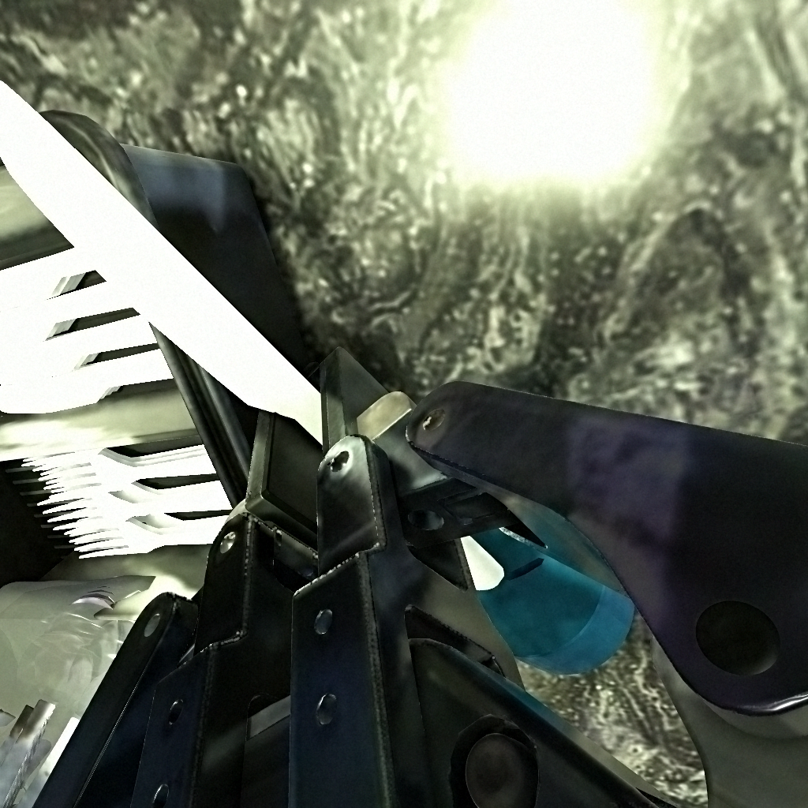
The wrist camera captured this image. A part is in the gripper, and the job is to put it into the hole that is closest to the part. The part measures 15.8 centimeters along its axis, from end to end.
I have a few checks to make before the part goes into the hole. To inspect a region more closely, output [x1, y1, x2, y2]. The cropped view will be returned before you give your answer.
[440, 520, 560, 640]
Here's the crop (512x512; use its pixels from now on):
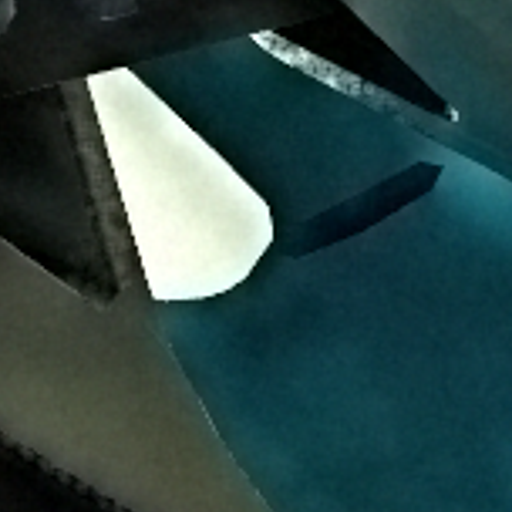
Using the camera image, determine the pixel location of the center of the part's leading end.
[226, 280]
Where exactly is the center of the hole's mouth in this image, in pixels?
[359, 213]
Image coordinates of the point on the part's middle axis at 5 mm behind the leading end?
[186, 243]
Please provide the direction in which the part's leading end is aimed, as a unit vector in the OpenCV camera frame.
[0.63, 0.66, 0.42]
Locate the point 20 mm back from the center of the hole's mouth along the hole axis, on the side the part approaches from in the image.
[224, 116]
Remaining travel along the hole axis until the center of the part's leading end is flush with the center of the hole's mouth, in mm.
5.7 mm
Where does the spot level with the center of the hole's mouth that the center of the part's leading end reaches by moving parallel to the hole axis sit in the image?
[265, 304]
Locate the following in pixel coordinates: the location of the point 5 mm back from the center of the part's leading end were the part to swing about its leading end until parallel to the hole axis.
[191, 258]
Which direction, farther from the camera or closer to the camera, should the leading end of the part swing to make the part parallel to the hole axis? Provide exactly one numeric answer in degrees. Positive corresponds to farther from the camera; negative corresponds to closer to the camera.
+13
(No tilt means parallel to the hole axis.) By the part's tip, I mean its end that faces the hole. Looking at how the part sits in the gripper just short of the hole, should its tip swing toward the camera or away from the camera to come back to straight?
Its tip should swing 13° away from the camera.
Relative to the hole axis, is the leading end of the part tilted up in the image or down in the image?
Down
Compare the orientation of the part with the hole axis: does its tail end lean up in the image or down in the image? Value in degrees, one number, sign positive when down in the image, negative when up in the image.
-7
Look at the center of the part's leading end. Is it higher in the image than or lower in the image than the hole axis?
Lower
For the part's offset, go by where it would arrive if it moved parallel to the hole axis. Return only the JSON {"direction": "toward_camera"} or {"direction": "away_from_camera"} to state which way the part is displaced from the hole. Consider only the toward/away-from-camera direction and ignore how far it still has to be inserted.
{"direction": "away_from_camera"}
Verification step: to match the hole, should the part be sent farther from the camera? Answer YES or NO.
NO
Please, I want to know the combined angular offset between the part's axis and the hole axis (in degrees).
14
